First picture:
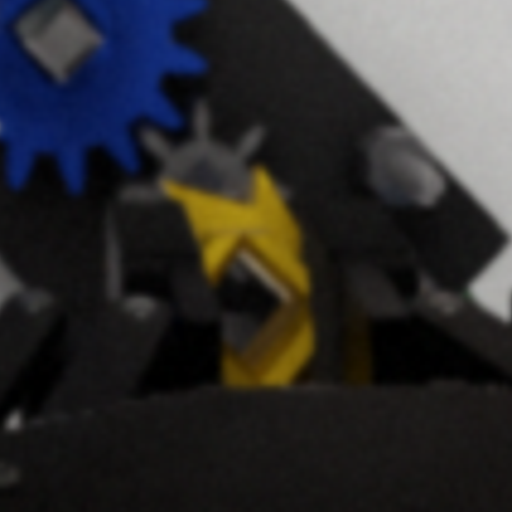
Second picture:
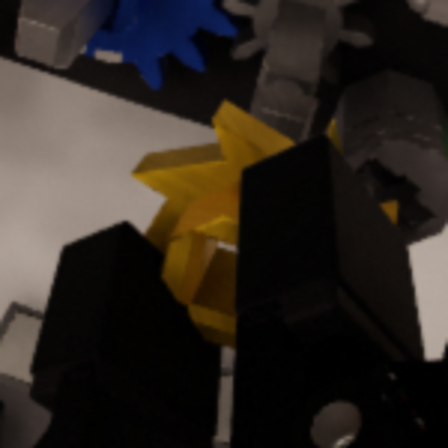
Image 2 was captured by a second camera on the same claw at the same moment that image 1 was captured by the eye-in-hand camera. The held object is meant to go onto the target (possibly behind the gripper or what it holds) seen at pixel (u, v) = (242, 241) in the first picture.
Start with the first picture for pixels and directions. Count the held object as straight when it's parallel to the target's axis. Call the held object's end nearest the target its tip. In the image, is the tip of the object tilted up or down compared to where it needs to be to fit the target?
down
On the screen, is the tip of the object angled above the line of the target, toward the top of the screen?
No
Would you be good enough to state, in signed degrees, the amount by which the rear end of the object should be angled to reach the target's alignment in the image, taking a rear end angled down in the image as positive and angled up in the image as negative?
+9°
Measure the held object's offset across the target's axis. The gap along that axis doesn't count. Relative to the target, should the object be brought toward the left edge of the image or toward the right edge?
It should be brought toward the right edge.
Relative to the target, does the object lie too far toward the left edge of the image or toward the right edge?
It lies too far toward the left edge.
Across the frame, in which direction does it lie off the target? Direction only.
left
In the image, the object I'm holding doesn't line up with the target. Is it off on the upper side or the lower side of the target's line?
lower
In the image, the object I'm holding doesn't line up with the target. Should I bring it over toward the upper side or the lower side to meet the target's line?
upper
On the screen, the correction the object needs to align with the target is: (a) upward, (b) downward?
(a) upward
